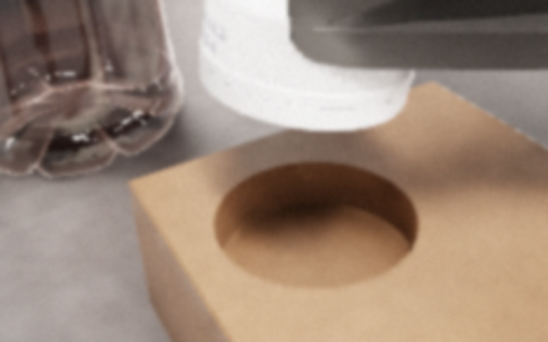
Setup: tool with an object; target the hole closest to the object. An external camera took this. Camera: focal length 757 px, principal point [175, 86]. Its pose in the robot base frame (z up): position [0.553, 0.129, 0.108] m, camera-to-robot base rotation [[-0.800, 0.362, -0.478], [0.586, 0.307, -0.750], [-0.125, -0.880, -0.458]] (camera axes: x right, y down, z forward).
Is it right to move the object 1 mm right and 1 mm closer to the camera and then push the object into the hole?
No. That move goes the wrong way. Tilt the object's rear end 11 degrees left and 3 degrees closer to the camera, pivoting on its leading end. Move the object 1 mm right and 1 mm farther from the camera. Then guide it straight in.
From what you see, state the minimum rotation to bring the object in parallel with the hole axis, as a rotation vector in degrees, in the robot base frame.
[5, 10, 0]
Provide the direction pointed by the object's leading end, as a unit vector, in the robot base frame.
[0.17, -0.09, -0.98]
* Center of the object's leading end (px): [300, 81]
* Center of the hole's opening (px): [313, 218]
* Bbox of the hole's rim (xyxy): [214, 161, 417, 288]
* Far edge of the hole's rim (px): [310, 161]
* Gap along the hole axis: 26 mm
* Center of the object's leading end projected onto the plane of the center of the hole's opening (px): [308, 221]
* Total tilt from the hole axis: 11 degrees
